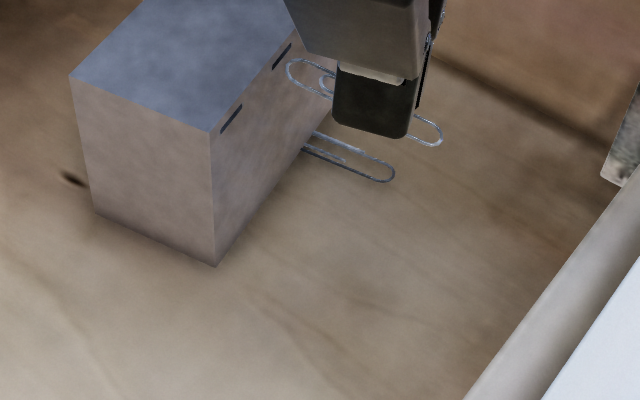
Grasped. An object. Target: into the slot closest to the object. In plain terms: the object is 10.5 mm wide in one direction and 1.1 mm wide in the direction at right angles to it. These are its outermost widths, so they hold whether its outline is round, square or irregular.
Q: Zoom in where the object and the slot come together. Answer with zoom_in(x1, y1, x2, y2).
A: zoom_in(240, 0, 350, 110)
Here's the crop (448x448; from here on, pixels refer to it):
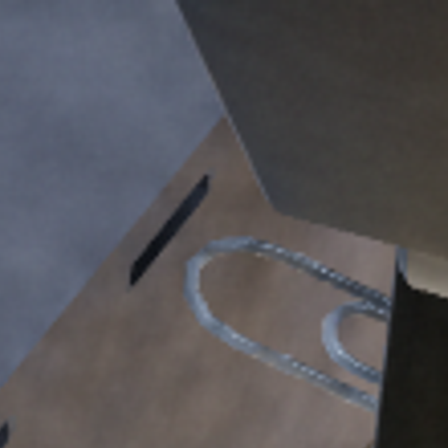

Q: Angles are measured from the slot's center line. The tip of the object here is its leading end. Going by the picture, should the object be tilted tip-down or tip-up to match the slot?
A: tip-down

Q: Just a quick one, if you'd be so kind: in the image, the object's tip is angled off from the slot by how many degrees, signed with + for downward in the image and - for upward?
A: -4°

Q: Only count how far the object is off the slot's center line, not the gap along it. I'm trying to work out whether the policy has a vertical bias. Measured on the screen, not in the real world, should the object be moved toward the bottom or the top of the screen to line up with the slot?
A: Top

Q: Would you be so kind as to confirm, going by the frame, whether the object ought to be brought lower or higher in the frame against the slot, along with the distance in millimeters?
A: Higher, 1.7 mm

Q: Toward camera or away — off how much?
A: 1.4 mm away from the camera.

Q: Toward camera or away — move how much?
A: 1.4 mm toward the camera.

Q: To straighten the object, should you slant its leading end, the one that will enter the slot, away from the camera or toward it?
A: away

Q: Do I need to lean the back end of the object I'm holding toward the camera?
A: Yes.
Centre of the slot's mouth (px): (170, 229)
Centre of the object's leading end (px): (186, 262)
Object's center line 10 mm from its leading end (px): (317, 324)
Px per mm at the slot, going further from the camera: 5.0
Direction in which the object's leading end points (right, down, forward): [-0.91, -0.42, -0.03]
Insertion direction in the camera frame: [-0.89, -0.37, 0.25]
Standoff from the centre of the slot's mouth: 1.5 mm
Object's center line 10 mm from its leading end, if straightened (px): (315, 312)
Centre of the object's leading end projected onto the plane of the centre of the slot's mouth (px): (167, 255)
